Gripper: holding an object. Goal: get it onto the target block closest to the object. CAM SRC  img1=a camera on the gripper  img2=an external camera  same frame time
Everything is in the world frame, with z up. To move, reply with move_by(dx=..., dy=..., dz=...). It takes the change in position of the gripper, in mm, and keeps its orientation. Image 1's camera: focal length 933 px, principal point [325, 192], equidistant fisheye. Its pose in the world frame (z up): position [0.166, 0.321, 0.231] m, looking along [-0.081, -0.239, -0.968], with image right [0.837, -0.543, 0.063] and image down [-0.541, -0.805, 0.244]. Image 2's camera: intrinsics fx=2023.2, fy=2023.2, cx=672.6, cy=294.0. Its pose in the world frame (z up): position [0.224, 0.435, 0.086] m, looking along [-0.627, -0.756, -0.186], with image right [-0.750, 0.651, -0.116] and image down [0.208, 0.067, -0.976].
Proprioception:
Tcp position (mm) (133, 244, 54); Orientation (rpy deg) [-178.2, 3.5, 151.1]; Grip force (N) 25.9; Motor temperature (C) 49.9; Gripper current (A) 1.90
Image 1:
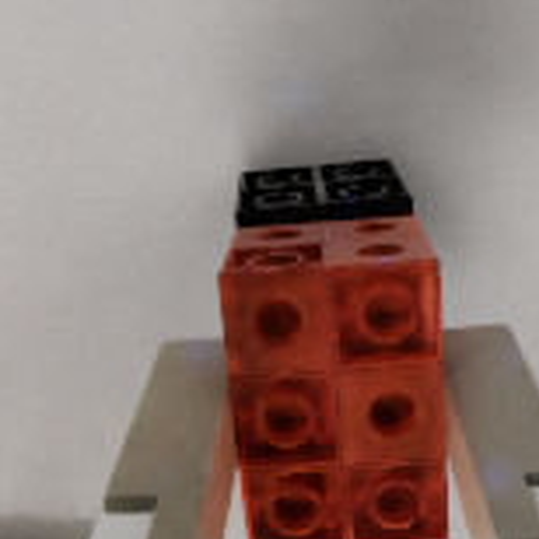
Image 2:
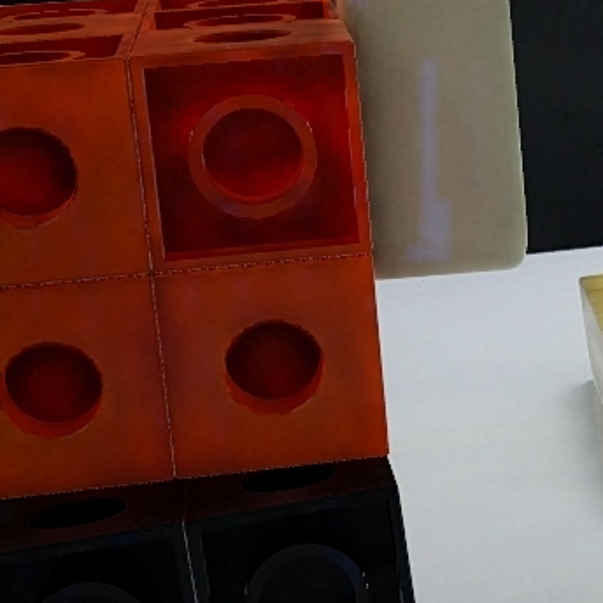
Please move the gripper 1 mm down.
move_by(dx=0, dy=0, dz=-1)
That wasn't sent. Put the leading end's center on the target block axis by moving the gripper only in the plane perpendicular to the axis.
move_by(dx=2, dy=3, dz=0)
